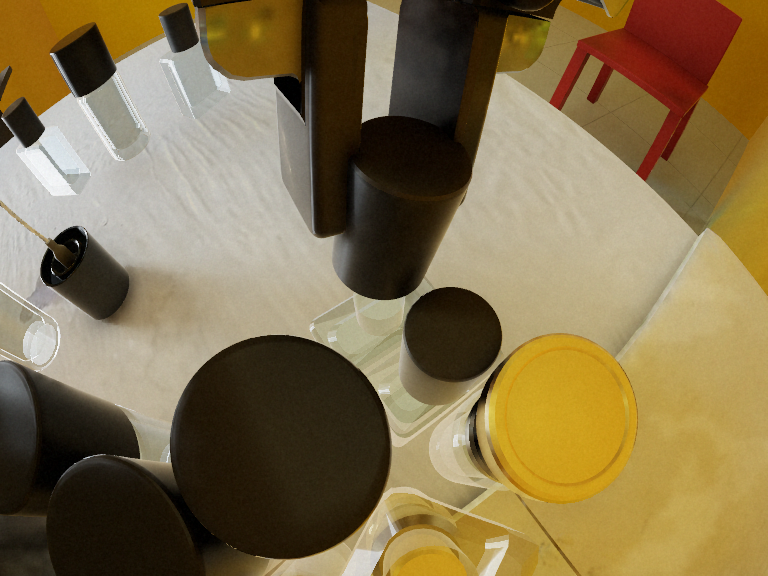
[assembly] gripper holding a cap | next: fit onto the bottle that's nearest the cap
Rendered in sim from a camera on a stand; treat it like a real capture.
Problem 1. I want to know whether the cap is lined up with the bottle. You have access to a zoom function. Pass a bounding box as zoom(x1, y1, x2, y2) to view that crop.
zoom(290, 140, 520, 370)
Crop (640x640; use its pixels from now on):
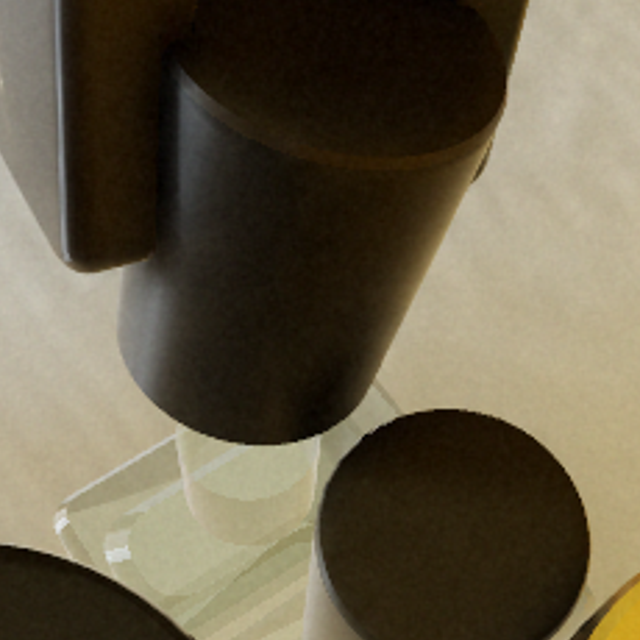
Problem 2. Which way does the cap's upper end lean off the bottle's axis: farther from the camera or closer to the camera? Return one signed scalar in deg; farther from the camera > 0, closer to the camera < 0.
+4
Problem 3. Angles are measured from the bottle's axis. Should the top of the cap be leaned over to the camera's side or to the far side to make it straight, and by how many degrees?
To the camera's side, 4 degrees.
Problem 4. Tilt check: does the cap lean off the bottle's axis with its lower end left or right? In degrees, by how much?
left, 11°
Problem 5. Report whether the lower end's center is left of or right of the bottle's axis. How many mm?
0 mm
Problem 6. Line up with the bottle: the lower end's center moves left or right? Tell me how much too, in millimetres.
0 mm
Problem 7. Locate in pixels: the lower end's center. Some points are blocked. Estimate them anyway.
[249, 328]
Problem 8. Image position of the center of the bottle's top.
[248, 432]
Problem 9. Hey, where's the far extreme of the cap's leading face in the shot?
[245, 227]
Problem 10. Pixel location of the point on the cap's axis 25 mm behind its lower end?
[329, 63]
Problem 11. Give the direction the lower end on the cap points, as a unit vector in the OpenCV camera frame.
[-0.18, 0.51, 0.84]
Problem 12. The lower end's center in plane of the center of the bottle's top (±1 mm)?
no
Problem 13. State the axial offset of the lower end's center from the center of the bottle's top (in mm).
17 mm
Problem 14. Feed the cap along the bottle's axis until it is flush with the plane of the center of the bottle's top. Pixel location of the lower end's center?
[252, 432]
